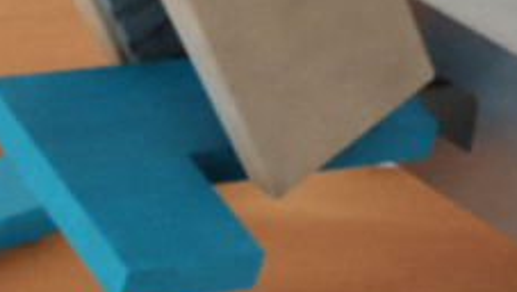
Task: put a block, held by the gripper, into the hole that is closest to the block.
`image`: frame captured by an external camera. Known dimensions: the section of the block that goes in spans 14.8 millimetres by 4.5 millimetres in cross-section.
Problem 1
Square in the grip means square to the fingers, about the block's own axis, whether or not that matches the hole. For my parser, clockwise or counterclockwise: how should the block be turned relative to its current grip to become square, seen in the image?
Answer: counterclockwise
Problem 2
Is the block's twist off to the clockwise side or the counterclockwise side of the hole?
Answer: clockwise
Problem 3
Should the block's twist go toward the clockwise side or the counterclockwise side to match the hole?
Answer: counterclockwise
